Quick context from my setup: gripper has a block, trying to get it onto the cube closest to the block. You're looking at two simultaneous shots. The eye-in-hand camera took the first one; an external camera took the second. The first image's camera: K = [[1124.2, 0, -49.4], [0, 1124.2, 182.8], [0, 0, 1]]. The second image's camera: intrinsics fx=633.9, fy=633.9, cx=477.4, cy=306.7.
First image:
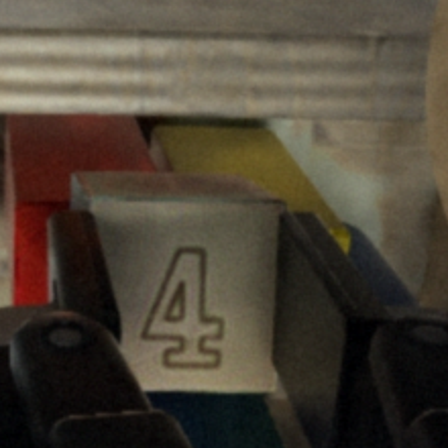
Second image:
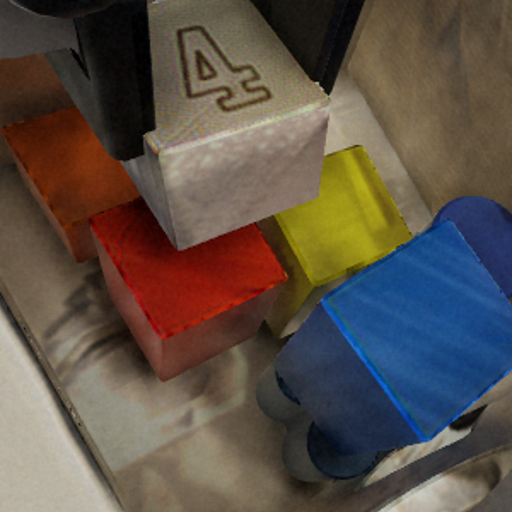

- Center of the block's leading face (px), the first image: (153, 256)
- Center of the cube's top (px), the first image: (91, 273)
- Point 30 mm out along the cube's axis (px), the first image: (110, 357)
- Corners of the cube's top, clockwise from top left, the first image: (14, 202), (175, 201), (165, 341), (13, 341)
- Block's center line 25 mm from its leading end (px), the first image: (180, 291)
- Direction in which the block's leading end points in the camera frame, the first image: [0.02, -0.15, 0.99]
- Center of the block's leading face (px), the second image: (215, 168)
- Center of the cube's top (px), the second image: (193, 248)
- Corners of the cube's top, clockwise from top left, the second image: (84, 215), (223, 165), (291, 278), (160, 341)
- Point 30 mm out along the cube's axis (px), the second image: (200, 188)
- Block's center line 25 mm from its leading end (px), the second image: (206, 72)
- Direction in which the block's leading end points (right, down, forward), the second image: [-0.29, 0.45, 0.84]
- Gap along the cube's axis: 12.2 mm
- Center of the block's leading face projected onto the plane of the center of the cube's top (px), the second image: (211, 194)
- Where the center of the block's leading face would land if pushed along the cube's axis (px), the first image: (143, 226)
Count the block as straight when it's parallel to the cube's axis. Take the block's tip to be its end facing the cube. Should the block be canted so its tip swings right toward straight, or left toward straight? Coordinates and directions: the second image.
Left
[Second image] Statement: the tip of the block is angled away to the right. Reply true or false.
true
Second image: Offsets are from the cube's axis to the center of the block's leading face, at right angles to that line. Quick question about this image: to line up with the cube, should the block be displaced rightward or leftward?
It should be displaced leftward.
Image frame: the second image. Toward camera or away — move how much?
12.8 mm toward the camera.
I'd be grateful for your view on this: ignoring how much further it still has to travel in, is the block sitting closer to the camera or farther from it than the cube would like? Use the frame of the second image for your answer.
farther
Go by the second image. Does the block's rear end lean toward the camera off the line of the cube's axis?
No
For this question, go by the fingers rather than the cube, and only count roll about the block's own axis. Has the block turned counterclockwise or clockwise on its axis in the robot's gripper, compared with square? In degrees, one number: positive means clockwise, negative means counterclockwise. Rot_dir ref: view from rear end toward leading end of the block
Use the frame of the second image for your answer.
1
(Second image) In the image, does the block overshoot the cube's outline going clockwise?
Yes.
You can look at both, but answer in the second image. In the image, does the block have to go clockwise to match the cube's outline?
No.
